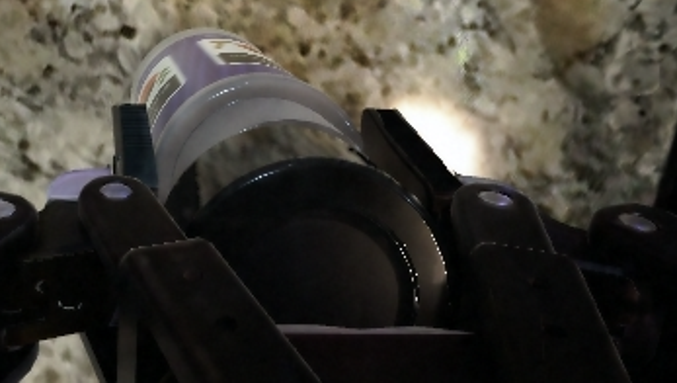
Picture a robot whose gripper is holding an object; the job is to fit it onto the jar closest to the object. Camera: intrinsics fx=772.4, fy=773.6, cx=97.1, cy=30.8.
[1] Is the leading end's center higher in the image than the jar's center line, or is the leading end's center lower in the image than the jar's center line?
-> Lower

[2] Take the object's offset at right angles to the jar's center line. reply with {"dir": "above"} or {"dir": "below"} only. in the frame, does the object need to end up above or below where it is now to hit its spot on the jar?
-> {"dir": "above"}

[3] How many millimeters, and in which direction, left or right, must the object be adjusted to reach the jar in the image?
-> 2.8 mm, right

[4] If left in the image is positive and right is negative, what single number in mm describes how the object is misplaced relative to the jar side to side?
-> +2.8 mm
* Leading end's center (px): (278, 246)
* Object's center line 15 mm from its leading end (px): (301, 282)
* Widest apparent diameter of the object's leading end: 248 px
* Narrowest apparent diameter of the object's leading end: 236 px
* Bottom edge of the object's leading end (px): (275, 363)
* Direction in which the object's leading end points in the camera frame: [-0.01, -0.11, 0.99]
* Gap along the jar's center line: 6.7 mm
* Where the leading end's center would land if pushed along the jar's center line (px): (270, 232)
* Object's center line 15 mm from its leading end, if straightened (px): (301, 284)
